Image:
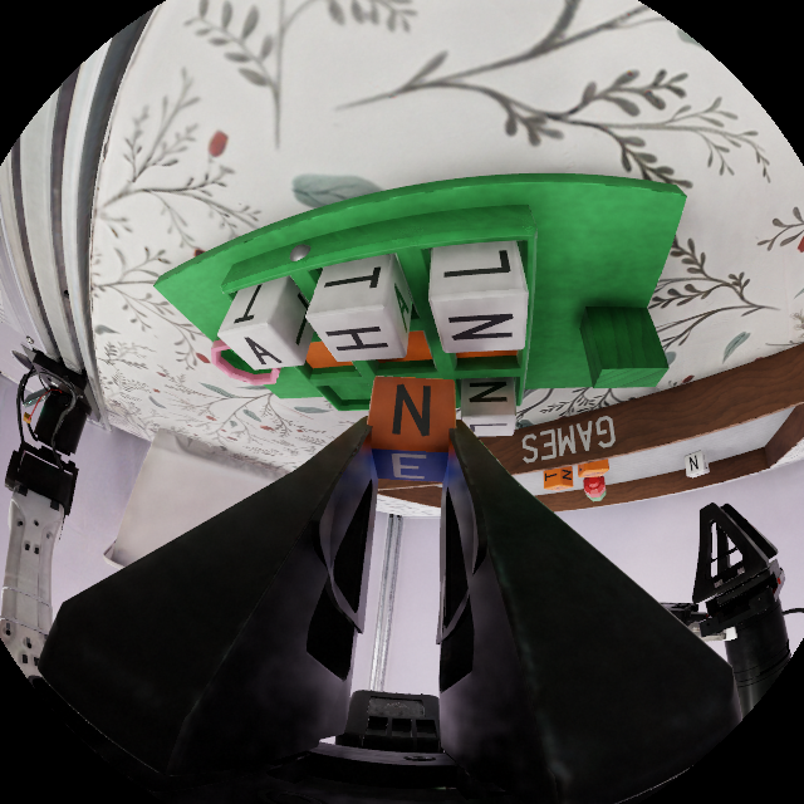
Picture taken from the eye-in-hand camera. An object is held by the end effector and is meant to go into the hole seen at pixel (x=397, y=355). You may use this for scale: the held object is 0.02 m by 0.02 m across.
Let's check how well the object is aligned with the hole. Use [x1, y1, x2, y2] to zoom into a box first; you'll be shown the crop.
[260, 150, 590, 480]
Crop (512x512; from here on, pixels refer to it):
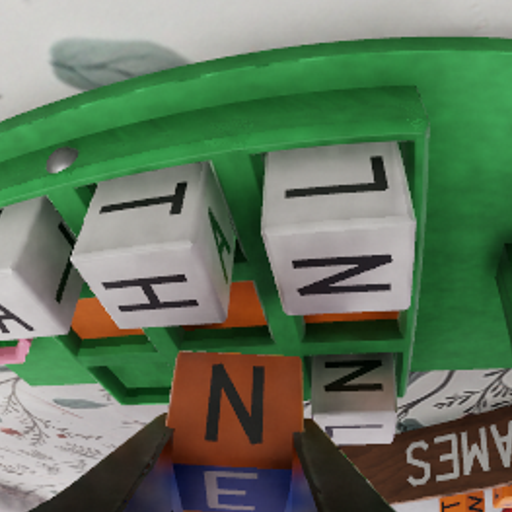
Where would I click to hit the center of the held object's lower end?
(239, 386)
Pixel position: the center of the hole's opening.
(212, 319)
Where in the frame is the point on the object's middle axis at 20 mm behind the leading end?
(232, 492)
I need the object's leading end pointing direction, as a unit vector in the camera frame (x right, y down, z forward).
[0.07, -0.82, 0.57]
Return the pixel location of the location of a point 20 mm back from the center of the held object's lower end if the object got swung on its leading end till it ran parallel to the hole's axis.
(228, 498)
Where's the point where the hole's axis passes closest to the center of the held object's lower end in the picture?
(201, 410)
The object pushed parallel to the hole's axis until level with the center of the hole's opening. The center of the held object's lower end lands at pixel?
(247, 288)
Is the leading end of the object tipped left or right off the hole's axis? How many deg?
left, 0.9°
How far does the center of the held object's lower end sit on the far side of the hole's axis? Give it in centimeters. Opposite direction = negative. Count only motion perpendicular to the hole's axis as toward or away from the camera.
-1.25
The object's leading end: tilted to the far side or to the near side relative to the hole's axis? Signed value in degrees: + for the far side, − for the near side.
9.5
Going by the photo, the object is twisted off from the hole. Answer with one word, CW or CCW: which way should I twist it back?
CCW
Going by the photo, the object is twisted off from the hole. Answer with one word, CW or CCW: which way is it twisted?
CW
